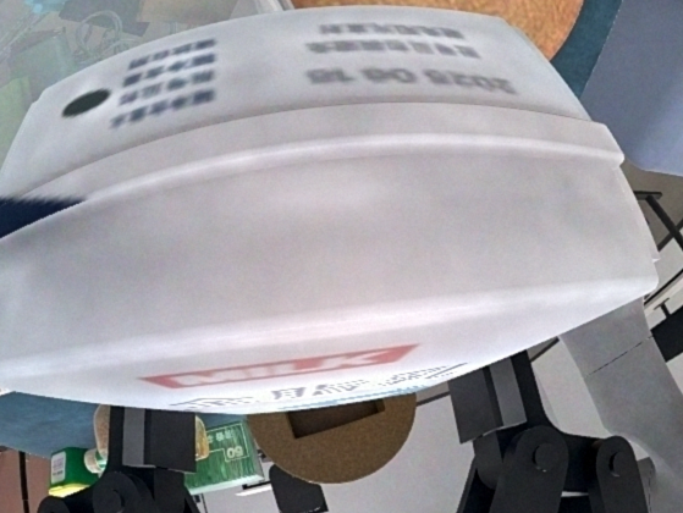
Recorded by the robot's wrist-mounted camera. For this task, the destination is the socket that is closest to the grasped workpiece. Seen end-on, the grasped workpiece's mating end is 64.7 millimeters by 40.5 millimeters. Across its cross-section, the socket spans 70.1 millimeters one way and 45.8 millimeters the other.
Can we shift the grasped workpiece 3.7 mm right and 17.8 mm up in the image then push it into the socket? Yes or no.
No. Swing the grasped workpiece's rear end 12° up in the image, pivoting on its leading end. Roll it 11° counterclockwise, as seen from its rear end. Then make that move, and guide it straight in.
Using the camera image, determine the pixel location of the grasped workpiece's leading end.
(319, 351)
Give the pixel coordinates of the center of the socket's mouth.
(330, 396)
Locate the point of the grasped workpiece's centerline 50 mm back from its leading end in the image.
(307, 310)
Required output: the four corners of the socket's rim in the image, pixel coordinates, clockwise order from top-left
(275, 380), (366, 354), (387, 411), (292, 440)
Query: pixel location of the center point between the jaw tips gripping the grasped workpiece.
(307, 304)
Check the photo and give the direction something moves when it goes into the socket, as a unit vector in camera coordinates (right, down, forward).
[0.00, 0.43, 0.90]
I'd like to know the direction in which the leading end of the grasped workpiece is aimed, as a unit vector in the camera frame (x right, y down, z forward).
[0.02, 0.23, 0.97]
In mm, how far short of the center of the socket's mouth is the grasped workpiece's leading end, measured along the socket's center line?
Can't tell exactly from this far: probably 105 to 131 mm. A closer look would help.
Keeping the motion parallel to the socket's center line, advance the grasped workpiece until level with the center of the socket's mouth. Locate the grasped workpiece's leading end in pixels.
(325, 420)
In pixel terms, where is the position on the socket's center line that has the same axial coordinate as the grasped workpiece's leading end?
(329, 308)
